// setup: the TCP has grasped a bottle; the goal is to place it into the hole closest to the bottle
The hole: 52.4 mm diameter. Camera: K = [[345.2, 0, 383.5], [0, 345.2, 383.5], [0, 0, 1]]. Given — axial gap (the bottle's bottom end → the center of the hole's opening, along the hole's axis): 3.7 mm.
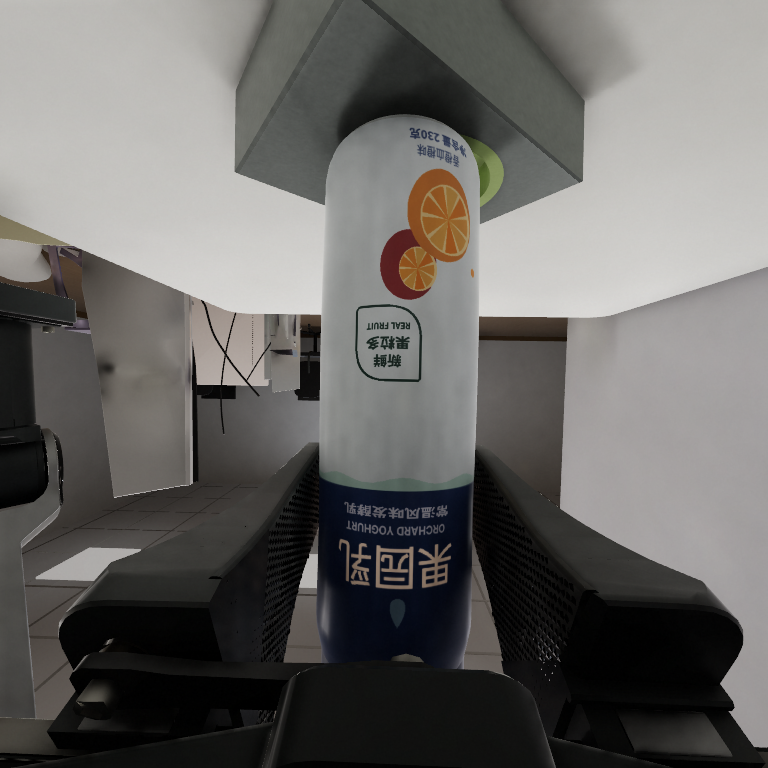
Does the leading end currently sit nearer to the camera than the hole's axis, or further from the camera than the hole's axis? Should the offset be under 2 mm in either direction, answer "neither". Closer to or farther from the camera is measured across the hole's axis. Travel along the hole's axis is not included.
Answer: nearer

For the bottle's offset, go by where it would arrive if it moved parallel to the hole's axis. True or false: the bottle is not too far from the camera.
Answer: True

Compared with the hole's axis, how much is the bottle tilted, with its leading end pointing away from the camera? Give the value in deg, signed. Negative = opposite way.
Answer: +5

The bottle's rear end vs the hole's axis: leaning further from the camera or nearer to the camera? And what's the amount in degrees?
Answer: nearer, 5°

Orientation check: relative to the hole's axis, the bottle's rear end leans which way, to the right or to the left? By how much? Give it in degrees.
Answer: 0°
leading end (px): (402, 164)
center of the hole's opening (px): (420, 187)
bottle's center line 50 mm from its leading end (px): (399, 309)
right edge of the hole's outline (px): (488, 185)
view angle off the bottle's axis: 53°
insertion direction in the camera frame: [0.02, -1.00, -0.01]
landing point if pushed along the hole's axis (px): (402, 153)
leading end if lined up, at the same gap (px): (420, 196)
